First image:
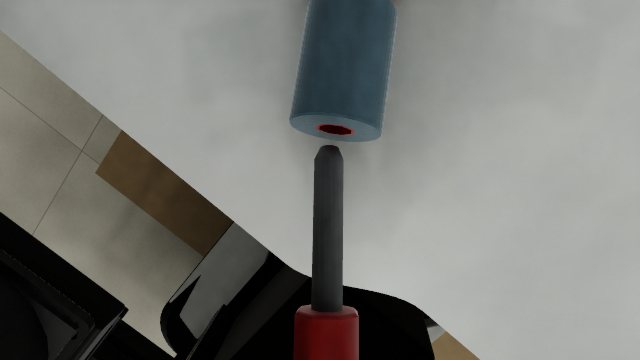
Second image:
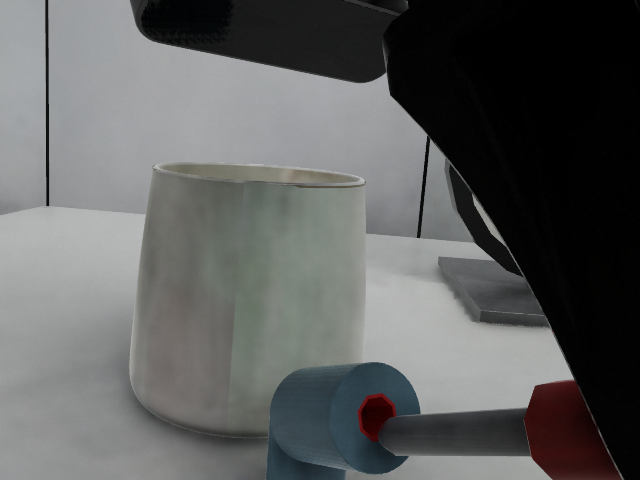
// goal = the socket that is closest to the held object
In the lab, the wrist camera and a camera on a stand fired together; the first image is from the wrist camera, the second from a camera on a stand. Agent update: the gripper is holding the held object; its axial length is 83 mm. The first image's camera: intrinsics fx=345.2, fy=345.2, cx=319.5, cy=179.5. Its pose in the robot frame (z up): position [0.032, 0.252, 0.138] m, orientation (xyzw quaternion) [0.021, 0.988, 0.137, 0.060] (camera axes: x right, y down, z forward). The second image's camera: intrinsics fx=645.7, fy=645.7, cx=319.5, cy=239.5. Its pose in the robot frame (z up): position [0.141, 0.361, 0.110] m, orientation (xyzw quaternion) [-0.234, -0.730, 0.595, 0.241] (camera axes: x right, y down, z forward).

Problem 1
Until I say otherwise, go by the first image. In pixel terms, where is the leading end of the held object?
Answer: (329, 147)
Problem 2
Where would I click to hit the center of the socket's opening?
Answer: (334, 129)
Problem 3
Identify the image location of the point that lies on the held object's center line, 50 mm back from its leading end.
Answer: (326, 336)
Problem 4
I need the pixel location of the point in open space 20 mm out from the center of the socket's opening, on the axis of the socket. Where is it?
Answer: (324, 203)
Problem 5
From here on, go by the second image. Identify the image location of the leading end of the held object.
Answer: (386, 435)
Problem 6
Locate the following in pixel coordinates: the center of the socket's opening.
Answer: (377, 417)
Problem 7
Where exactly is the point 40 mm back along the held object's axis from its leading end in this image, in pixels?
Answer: (535, 431)
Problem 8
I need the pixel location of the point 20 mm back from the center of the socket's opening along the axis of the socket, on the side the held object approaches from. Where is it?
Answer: (431, 420)
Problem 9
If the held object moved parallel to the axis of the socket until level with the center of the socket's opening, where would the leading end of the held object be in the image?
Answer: (376, 434)
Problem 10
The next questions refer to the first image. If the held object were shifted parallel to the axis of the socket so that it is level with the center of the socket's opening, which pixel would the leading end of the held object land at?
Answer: (331, 132)
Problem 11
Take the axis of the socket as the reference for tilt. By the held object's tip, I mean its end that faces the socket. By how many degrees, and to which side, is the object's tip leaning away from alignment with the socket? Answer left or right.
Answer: 7.5 degrees, left
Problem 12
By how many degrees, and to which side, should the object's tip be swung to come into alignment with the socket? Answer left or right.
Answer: 7.5 degrees, right
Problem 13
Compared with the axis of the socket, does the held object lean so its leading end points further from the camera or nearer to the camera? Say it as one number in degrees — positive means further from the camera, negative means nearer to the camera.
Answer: 3.3
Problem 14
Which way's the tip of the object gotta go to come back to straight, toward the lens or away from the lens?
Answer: Toward
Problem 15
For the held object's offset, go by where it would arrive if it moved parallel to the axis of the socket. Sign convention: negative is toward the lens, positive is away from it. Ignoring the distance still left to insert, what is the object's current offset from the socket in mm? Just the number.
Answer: 4
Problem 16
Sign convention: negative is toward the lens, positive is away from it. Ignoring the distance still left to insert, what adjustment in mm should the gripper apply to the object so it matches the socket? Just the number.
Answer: -4
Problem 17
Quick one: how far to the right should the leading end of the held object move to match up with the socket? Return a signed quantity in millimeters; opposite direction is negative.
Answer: 1
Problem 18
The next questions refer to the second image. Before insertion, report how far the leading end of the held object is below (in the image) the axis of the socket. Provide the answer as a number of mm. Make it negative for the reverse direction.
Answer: 4
